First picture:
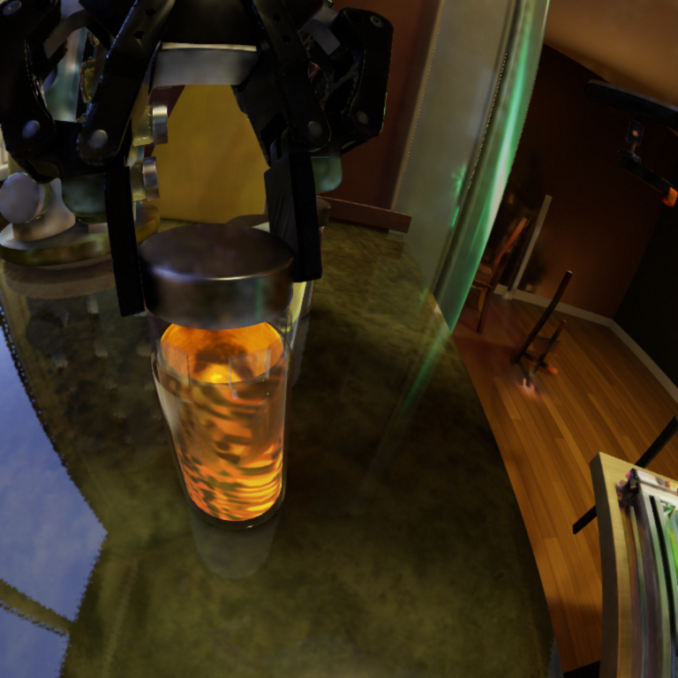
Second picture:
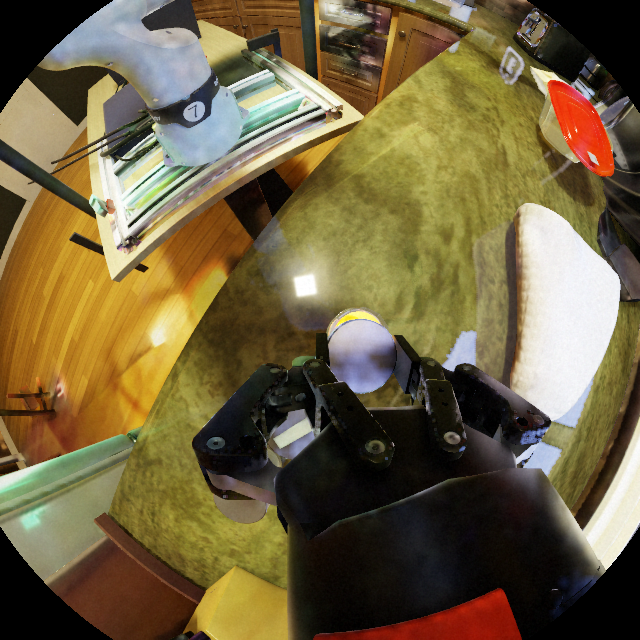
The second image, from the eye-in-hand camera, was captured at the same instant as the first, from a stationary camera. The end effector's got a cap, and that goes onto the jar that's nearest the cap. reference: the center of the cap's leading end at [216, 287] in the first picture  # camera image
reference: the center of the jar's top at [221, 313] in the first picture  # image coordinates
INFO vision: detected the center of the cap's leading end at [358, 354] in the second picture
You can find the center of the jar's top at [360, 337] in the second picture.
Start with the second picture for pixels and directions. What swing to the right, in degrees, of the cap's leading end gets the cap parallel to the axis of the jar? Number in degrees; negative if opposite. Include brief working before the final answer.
Leading end at [358, 354]
10 mm back along its center line: [360, 355]
If it were straight, that would be at [360, 355]
The difference has a component of 0.2 px to the right
At about 1.63 px/mm, that's 0.2 / 1.63 = 0.1 mm
Its rear end leans asin(0.1 / 10) = 1° that way, so its leading end points to the left
Final answer: 1
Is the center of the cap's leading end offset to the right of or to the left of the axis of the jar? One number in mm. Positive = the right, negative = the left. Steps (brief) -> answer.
Leading end at [358, 354], jar at [360, 337]
Gap along the axis ≈ 2.2 mm
Pushed straight on, it lands at [358, 354]
Its miss has a component of 2.9 px to the left
Scale that way ≈ 1.52 px/mm
Offset = 2.9 / 1.52 = 1.9 mm
Final answer: -1.9
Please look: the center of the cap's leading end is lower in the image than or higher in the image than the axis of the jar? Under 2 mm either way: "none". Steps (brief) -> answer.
Leading end at [358, 354], jar at [360, 337]
Gap along the axis ≈ 2.2 mm
Pushed straight on, it lands at [358, 354]
Its miss has a component of 17.4 px toward the bottom of the picture
Scale that way ≈ 1.53 px/mm
Offset = 17.4 / 1.53 = 11.4 mm
Final answer: lower
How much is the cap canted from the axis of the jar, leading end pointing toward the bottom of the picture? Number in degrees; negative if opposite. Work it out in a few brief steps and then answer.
Leading end at [358, 354]
10 mm back along its center line: [360, 355]
If it were straight, that would be at [360, 355]
The difference has a component of 0.2 px toward the bottom of the picture
At about 1.65 px/mm, that's 0.2 / 1.65 = 0.1 mm
Its rear end leans asin(0.1 / 10) = 1° that way, so its leading end points toward the top of the picture
Final answer: -1
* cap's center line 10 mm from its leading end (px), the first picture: [217, 255]
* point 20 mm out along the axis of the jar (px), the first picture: [224, 243]
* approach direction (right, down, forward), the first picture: [-0.20, 0.82, 0.54]
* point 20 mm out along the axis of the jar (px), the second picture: [365, 335]
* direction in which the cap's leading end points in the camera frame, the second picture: [0.02, 0.09, 1.00]
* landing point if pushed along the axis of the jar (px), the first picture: [216, 293]
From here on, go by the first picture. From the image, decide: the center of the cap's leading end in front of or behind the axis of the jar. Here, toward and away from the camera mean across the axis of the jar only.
behind
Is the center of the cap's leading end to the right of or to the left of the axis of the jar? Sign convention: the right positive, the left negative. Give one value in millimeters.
-1.5
